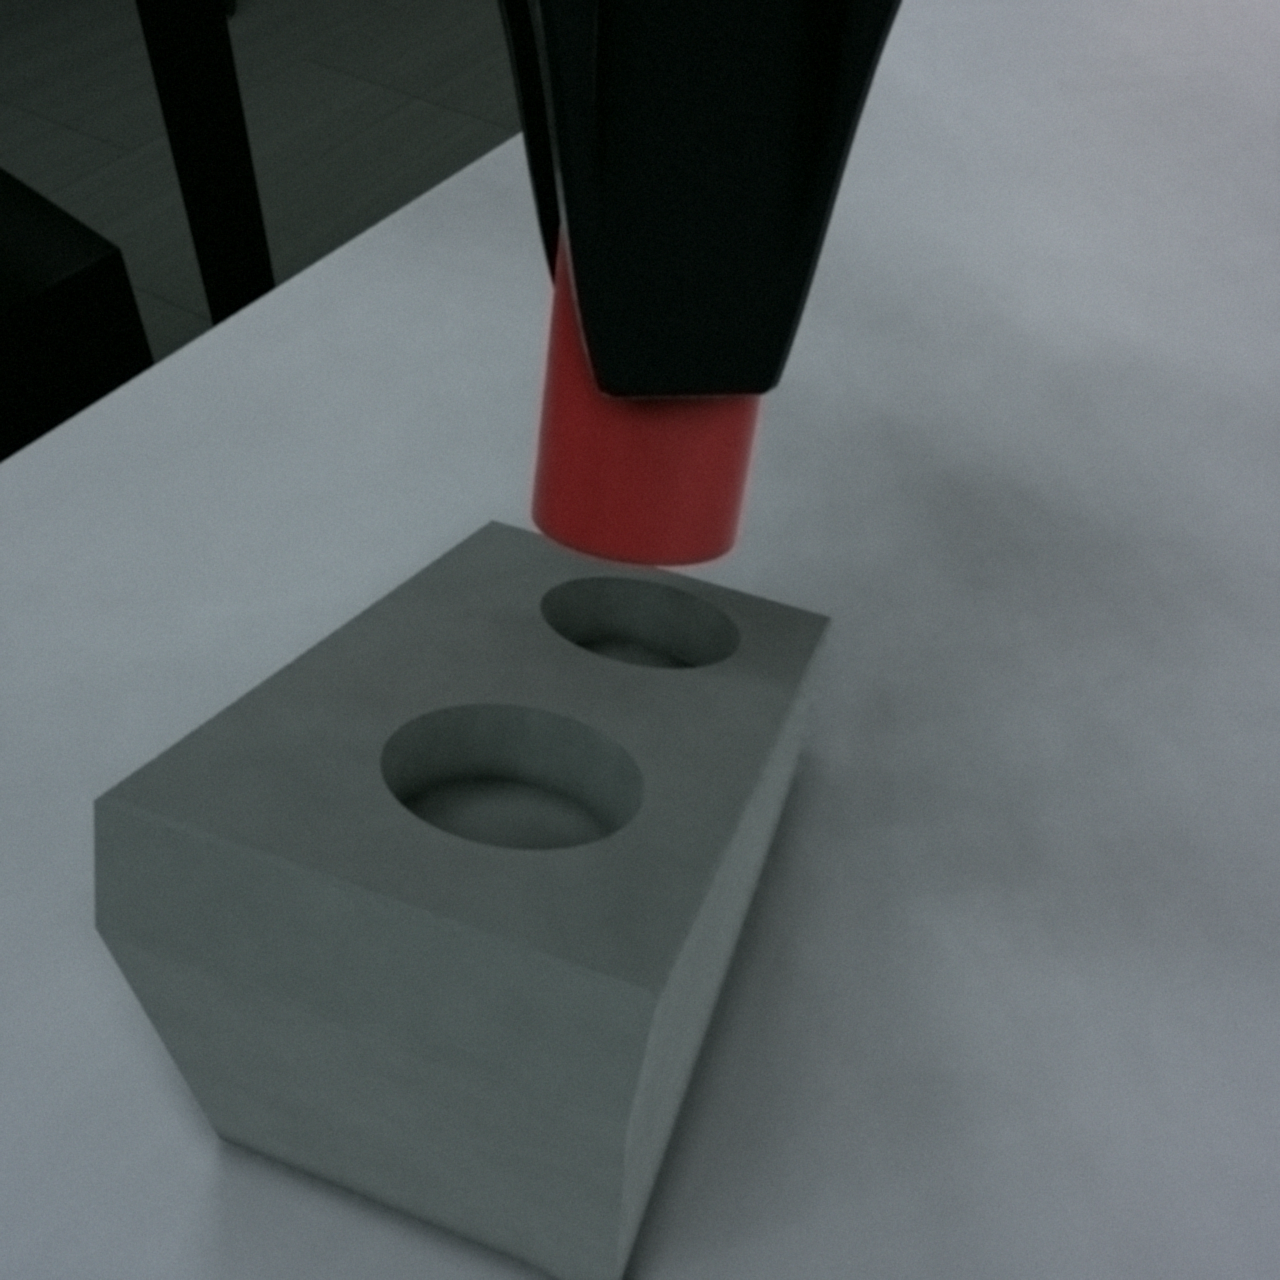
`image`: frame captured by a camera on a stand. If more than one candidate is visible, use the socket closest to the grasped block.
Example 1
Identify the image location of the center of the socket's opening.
[641, 619]
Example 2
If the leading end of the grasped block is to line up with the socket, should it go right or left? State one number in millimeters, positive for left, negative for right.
-3.4
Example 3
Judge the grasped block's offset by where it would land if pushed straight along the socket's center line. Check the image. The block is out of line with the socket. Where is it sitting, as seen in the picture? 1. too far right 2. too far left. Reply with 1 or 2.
2
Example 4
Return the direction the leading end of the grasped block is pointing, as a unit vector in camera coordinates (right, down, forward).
[-0.13, 0.90, 0.42]
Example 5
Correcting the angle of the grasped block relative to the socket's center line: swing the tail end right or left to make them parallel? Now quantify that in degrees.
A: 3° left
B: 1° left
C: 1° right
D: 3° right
D
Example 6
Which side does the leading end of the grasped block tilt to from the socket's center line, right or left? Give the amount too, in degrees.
3° right
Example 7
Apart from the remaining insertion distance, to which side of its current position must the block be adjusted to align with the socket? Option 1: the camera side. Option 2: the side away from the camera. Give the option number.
2
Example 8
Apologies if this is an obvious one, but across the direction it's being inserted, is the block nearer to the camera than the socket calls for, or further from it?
nearer
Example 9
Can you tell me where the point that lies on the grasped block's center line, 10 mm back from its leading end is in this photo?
[643, 457]
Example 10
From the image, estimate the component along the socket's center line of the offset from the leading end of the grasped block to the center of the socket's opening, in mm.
14.7
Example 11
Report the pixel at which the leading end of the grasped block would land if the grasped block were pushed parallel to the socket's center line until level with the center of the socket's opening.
[615, 625]
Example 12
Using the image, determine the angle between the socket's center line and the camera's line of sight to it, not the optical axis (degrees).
66
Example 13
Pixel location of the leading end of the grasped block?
[633, 528]
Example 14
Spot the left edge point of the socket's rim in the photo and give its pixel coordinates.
[541, 600]
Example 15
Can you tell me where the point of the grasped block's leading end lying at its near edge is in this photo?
[625, 565]
